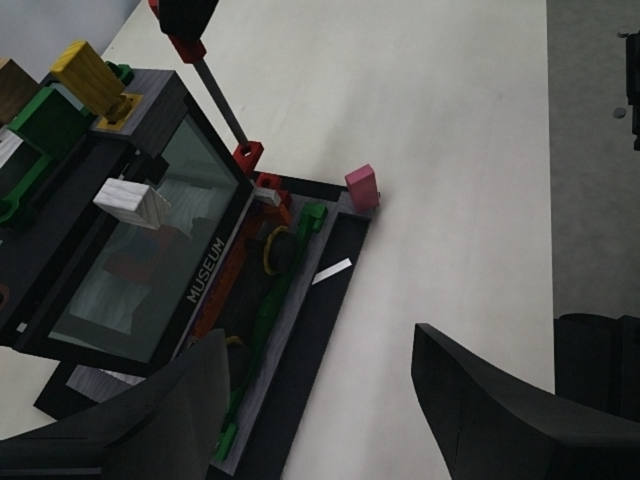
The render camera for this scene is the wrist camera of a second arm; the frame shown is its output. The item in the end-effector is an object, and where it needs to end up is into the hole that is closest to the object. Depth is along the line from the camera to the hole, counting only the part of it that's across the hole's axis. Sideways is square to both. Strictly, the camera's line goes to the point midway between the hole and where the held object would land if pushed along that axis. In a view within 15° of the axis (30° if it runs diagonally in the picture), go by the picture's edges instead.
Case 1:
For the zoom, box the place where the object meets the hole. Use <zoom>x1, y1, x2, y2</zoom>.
<zoom>200, 80, 300, 180</zoom>
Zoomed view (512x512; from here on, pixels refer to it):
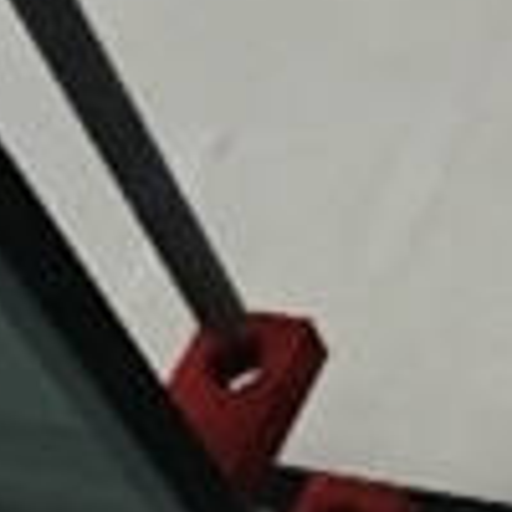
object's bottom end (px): (235, 339)
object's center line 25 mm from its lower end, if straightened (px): (167, 226)
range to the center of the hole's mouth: 32.0 cm
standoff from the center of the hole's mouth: 3 mm
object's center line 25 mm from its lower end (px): (170, 224)
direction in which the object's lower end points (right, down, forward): [0.22, 0.47, 0.86]
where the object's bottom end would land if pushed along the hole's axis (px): (242, 351)
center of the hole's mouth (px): (232, 362)
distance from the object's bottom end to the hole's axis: 2 mm
